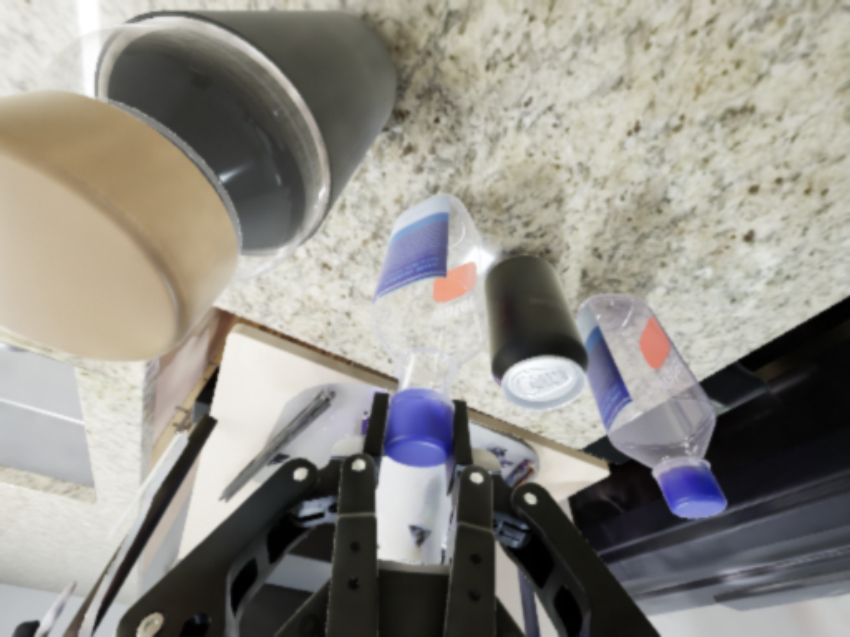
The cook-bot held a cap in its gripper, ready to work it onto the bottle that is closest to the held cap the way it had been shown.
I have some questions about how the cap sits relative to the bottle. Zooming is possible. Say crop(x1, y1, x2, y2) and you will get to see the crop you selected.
crop(360, 340, 530, 510)
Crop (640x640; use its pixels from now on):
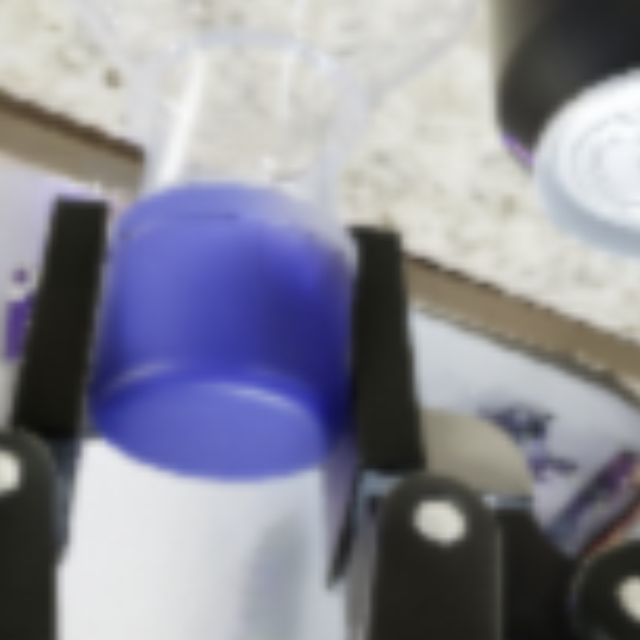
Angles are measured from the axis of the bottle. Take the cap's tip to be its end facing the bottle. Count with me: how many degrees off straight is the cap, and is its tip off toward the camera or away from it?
5 degrees, toward the camera.
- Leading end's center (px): [233, 251]
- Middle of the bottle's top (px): [236, 231]
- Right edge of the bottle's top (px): [338, 240]
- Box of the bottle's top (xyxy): [137, 167, 337, 290]
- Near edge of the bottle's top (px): [242, 167]
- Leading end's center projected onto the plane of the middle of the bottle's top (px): [235, 228]
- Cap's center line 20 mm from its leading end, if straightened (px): [220, 401]
